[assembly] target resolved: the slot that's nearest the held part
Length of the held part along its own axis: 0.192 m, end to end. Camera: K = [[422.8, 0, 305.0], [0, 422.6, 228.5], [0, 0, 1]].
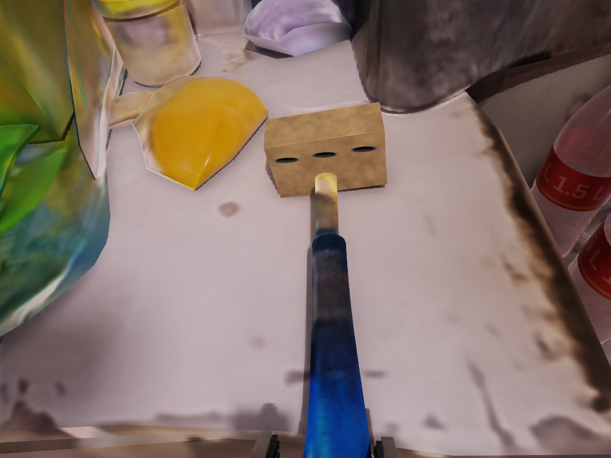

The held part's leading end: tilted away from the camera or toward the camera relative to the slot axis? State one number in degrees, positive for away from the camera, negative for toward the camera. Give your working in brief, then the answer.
If it were straight, the held part would be seen about 44° from end-on
It's seen about 46° from end-on
Its tail end leans 46 - 44 = 2° away from the camera, so its leading end points toward the camera
Final answer: -2
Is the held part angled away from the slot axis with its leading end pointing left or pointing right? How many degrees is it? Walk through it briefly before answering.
Leading end at (325, 172)
50 mm back along its center line: (327, 239)
If it were straight, that would be at (328, 238)
The difference has a component of 1.4 px left
At about 1.88 px/mm, that's 1.4 / 1.88 = 0.7 mm
Its tail end leans asin(0.7 / 50) = 1° that way, so its leading end points right
Final answer: Right, 1 degree
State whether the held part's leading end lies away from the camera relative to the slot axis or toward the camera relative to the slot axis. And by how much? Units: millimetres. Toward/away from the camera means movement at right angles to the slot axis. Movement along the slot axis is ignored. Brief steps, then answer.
Leading end at (325, 172), slot at (324, 154)
Gap along the axis ≈ 14.9 mm
Pushed straight in, it lands at (325, 155)
Its miss has a component of 1.0 px away from the camera
Scale that way ≈ 1.21 px/mm
Offset = 1.0 / 1.21 = 0.8 mm
Final answer: Away, 0.8 mm
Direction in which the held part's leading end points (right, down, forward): [0.01, -0.80, 0.60]
